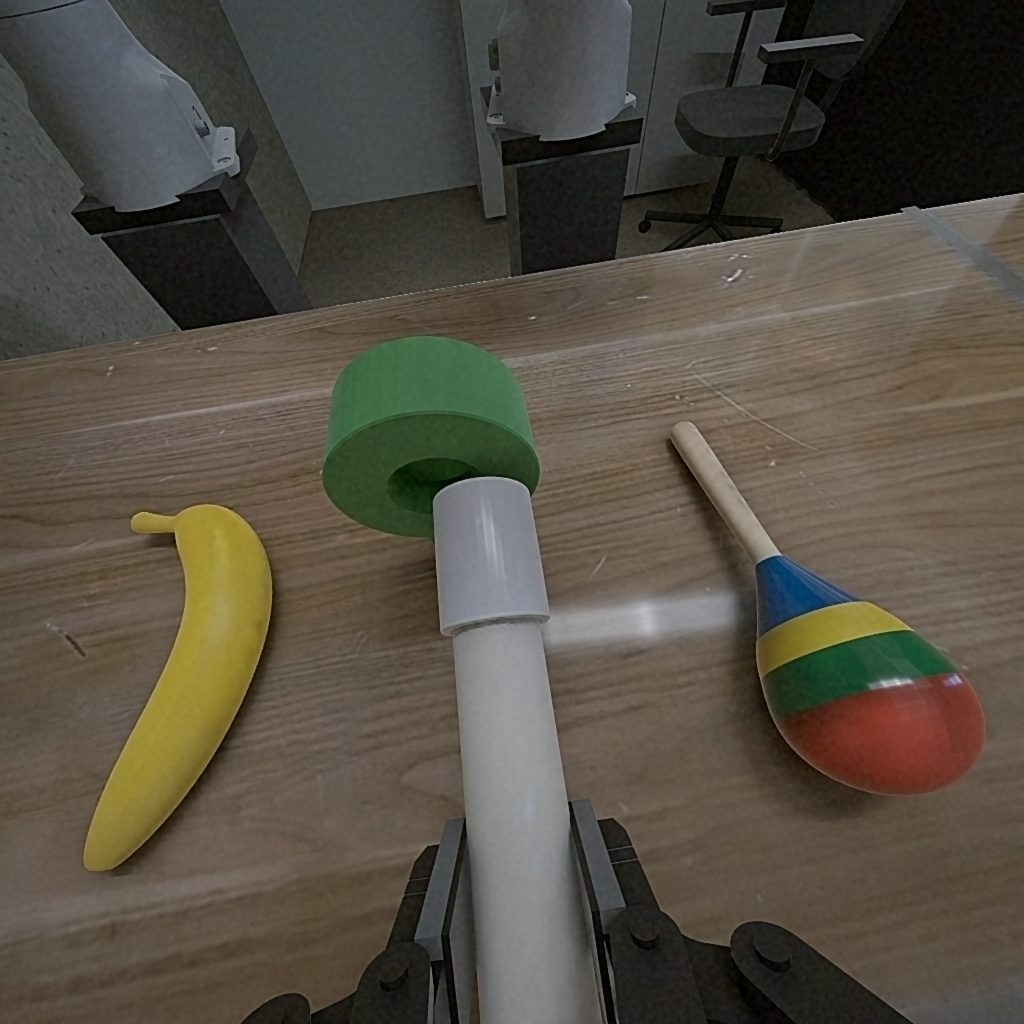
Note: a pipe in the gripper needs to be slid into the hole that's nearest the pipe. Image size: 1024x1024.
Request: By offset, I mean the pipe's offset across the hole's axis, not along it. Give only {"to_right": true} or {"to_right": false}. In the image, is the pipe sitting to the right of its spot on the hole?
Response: {"to_right": true}
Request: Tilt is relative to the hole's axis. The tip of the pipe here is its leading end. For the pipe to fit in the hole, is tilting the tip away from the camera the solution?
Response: Yes
